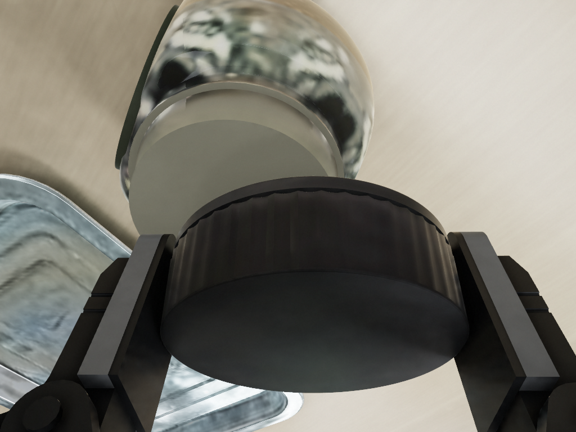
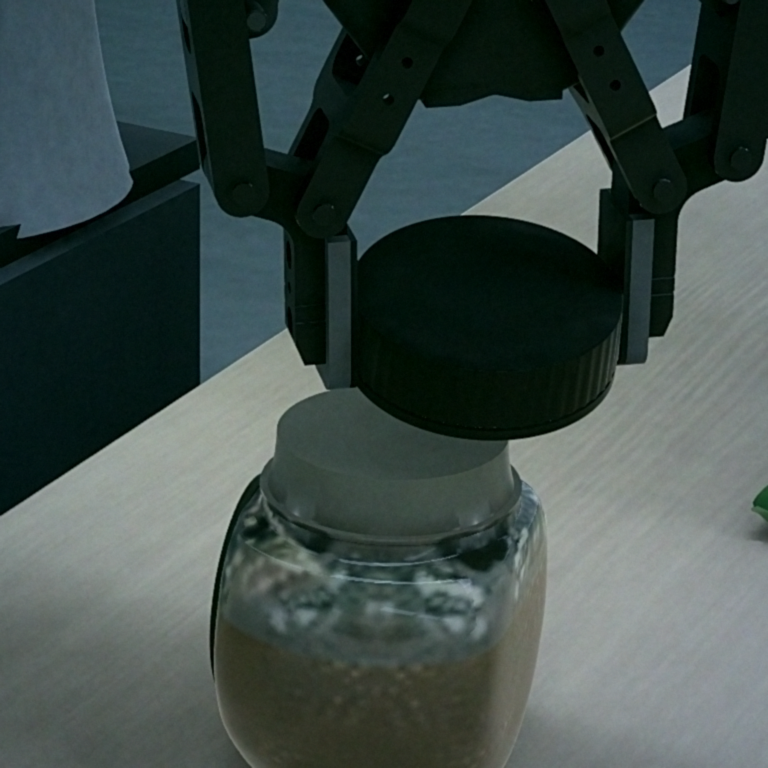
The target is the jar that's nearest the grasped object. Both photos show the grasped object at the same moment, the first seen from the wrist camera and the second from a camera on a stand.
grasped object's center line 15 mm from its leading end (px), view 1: (311, 327)
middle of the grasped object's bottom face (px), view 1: (309, 267)
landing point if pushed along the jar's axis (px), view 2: (476, 429)
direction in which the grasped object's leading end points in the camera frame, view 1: [0.01, -0.78, 0.62]
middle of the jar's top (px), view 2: (393, 430)
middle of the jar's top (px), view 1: (233, 214)

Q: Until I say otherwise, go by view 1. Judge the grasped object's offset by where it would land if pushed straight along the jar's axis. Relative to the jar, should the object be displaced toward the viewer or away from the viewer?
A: Toward the viewer

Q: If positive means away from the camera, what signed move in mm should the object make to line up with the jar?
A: -1 mm
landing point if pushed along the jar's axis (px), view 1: (307, 220)

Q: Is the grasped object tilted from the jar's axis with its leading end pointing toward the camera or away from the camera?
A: toward

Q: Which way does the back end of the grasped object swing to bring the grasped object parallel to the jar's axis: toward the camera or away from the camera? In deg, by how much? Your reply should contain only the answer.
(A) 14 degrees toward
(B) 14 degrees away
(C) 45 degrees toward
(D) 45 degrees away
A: A
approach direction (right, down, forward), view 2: [-0.03, 0.92, 0.39]
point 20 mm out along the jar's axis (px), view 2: (395, 351)
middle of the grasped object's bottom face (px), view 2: (479, 357)
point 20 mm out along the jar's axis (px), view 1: (225, 267)
